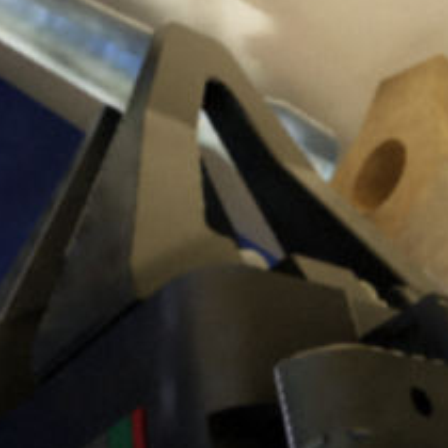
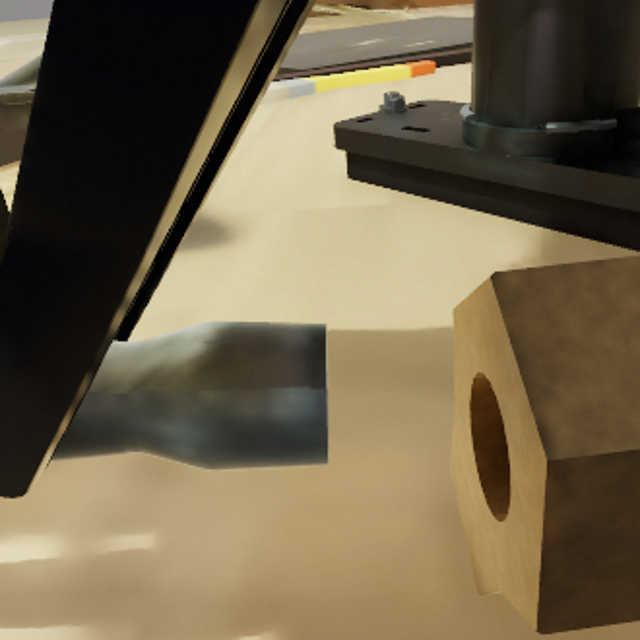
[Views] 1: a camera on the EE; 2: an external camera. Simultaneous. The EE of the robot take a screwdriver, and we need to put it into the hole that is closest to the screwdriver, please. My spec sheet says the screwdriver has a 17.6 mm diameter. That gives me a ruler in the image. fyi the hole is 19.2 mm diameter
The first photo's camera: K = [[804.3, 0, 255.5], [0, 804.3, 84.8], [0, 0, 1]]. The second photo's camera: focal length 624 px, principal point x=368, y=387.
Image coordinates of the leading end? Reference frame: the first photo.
x=312, y=166

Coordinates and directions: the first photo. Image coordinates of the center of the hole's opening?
x=378, y=175

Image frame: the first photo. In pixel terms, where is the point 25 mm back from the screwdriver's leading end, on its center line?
x=218, y=115

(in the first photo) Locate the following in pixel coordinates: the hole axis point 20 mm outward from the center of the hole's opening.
x=309, y=135

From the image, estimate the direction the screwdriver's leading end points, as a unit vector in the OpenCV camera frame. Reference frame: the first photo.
[0.79, 0.46, 0.41]

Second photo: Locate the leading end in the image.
x=327, y=394

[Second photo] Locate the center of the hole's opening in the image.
x=488, y=446

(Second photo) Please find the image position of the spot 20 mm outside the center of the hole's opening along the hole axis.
x=334, y=466

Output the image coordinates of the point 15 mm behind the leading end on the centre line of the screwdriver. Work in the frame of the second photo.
x=201, y=396

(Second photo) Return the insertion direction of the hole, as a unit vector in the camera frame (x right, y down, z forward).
[0.99, -0.12, 0.05]

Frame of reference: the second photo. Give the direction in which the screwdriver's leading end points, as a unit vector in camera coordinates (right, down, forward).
[1.00, -0.02, 0.05]

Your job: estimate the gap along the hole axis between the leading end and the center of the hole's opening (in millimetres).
20 mm

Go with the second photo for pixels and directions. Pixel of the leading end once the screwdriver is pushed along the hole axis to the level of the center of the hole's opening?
x=488, y=374

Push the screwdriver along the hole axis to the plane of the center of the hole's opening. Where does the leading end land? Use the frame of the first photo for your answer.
x=383, y=206

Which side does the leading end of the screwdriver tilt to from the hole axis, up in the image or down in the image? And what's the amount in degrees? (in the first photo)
up, 1°

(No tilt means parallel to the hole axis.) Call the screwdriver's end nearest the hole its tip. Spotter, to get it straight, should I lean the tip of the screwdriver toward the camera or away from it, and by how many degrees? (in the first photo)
Toward the camera, 6°

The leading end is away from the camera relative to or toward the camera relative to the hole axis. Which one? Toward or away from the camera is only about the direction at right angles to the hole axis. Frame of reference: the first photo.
toward

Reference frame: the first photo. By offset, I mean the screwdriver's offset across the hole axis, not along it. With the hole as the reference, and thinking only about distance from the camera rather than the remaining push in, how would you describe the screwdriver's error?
Closer to the camera than the target
